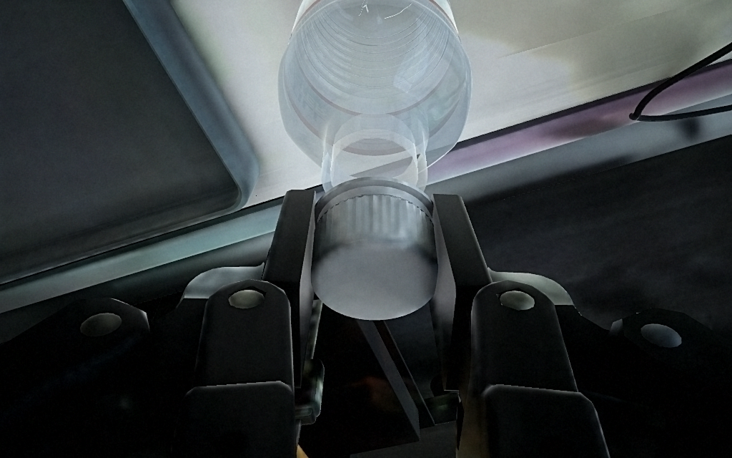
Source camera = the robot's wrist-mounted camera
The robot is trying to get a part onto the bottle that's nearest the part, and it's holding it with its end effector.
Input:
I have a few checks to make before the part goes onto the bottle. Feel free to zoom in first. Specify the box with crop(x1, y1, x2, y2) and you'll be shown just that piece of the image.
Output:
crop(220, 40, 560, 380)
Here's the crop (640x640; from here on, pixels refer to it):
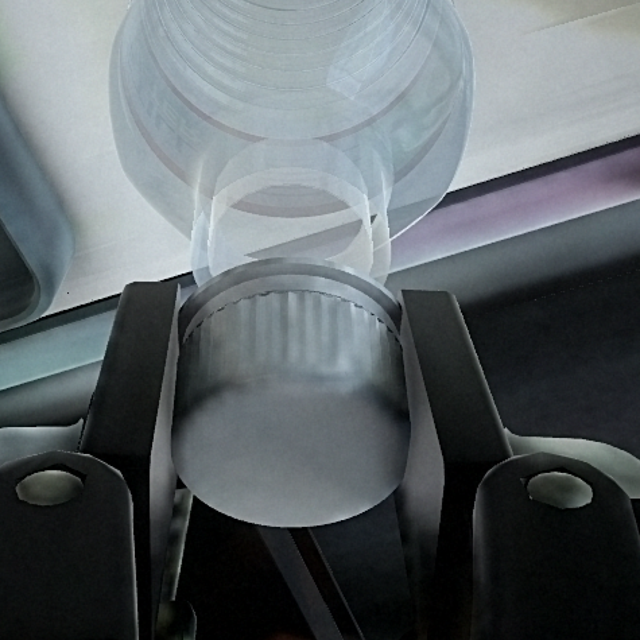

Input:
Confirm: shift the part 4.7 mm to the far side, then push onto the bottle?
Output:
No. Swing the part's rear end 8 degrees to the near side, pivoting on its leading end. Then make that move, and push it straight on.

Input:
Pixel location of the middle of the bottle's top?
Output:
(290, 257)

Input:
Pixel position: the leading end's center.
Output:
(291, 346)

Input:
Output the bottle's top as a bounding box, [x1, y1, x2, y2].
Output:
[207, 183, 373, 324]

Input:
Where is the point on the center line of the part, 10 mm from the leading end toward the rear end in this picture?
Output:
(291, 412)

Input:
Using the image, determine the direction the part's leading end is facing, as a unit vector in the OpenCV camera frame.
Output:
[0.00, -0.71, 0.70]

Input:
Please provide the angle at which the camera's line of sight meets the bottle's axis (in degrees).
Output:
33

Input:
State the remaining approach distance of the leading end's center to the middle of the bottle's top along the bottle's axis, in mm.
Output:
25.9 mm

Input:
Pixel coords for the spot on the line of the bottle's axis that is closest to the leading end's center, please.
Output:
(289, 379)

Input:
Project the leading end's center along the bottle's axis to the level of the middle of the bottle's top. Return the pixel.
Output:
(292, 226)
